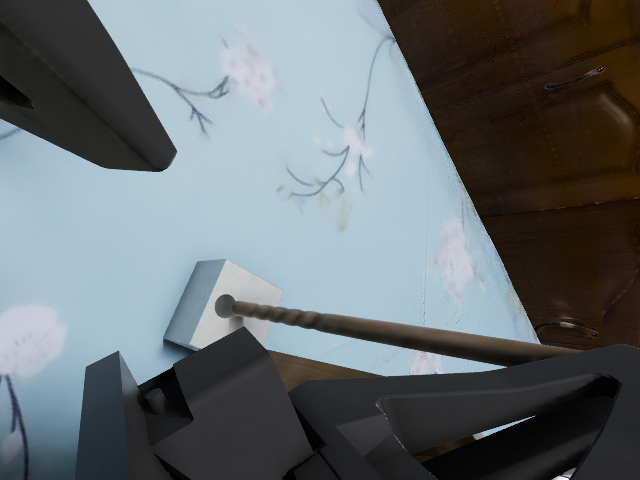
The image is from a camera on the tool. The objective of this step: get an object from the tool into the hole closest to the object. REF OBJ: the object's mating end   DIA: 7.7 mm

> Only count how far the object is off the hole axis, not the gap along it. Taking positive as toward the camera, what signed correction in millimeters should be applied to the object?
+6.1 mm

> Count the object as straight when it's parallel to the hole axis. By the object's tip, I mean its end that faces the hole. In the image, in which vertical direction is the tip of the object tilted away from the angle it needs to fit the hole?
Up

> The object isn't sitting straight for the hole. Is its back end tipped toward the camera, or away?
Away
